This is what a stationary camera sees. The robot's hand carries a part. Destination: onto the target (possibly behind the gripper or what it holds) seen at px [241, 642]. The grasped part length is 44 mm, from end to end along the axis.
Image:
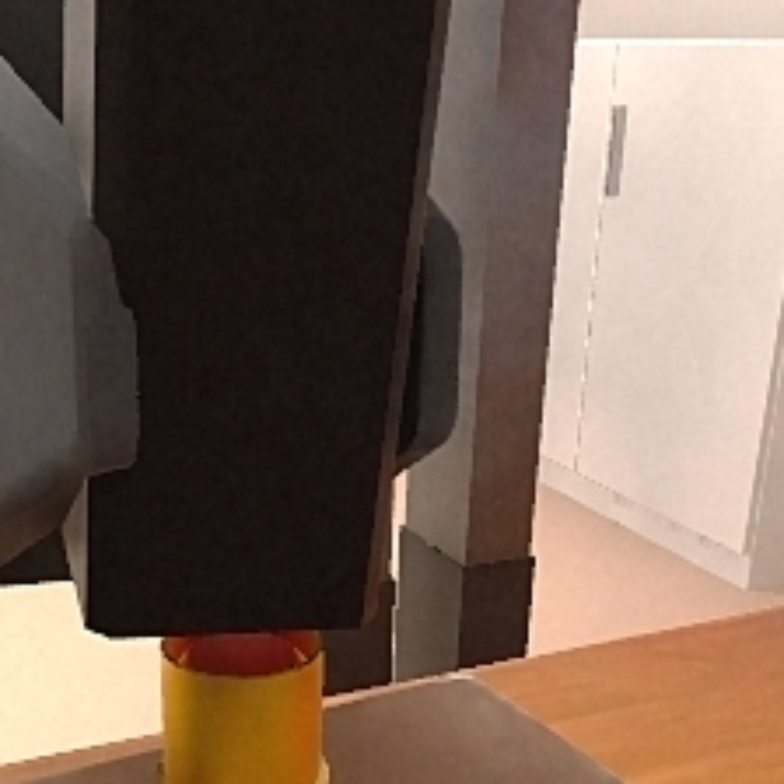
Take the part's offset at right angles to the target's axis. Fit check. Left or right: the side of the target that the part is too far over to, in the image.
Left
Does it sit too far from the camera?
No.
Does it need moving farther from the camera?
Yes.
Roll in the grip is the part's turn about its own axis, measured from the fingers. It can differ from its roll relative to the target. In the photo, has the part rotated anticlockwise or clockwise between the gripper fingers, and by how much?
It has rotated 7.4° clockwise between the fingers.
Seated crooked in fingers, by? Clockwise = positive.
+7.4°
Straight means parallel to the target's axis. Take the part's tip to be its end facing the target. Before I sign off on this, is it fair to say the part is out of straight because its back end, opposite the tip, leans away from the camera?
No
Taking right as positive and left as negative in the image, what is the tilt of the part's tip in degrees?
-4.2°
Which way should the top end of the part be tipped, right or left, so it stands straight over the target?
It should be tipped left.
